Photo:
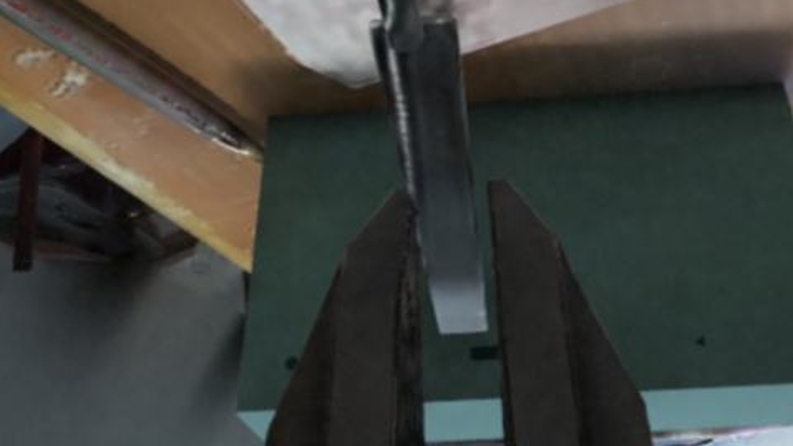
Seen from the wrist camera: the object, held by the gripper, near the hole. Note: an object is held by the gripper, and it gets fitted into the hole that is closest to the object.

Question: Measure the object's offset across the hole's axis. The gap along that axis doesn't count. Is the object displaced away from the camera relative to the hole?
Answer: Yes
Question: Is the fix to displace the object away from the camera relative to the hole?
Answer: No
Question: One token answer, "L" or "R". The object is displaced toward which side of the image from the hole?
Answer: L
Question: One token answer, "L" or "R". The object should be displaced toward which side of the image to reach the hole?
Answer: R
